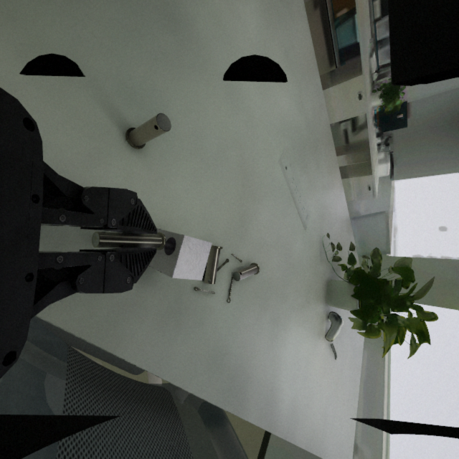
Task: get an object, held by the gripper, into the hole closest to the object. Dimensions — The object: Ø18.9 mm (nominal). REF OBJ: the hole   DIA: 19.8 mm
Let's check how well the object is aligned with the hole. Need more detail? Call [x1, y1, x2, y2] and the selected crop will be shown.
[90, 160, 210, 280]
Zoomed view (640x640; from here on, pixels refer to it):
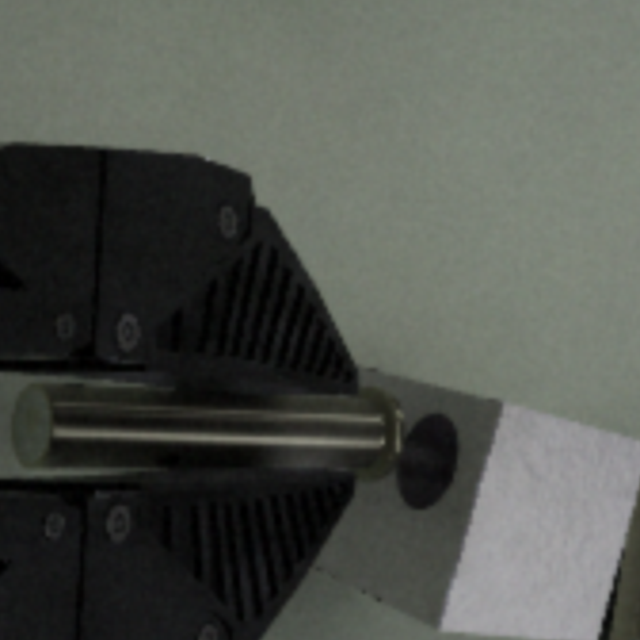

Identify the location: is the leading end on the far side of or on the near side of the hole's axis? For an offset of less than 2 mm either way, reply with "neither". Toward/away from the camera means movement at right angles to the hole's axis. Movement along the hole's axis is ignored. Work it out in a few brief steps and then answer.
Leading end at (375, 433), hole at (427, 461)
Gap along the axis ≈ 10.4 mm
Pushed straight in, it lands at (419, 444)
Its miss has a component of 11.8 px to the far side
Scale that way ≈ 2.89 px/mm
Offset = 11.8 / 2.89 = 4.1 mm
=> Far side

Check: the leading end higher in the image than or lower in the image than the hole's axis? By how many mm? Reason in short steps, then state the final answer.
Leading end at (375, 433), hole at (427, 461)
Gap along the axis ≈ 10.4 mm
Pushed straight in, it lands at (419, 444)
Its miss has a component of 14.9 px toward the top of the picture
Scale that way ≈ 4.97 px/mm
Offset = 14.9 / 4.97 = 3.0 mm
=> 3.0 mm higher

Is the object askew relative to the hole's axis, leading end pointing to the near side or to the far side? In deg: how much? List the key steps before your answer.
If it were straight, the object would be seen about 57° from end-on
It's seen about 52° from end-on
Its rear end leans 57 - 52 = 5° to the near side, so its leading end points to the far side
=> 5 degrees to the far side

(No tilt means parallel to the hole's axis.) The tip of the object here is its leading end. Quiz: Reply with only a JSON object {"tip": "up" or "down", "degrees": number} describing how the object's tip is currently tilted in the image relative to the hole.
{"tip": "up", "degrees": 10}

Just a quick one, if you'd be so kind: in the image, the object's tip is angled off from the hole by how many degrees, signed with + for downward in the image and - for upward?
-10°
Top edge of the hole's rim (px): (439, 413)
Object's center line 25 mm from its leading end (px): (260, 431)
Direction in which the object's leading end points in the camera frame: [0.56, 0.06, 0.82]
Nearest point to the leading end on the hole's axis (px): (383, 451)
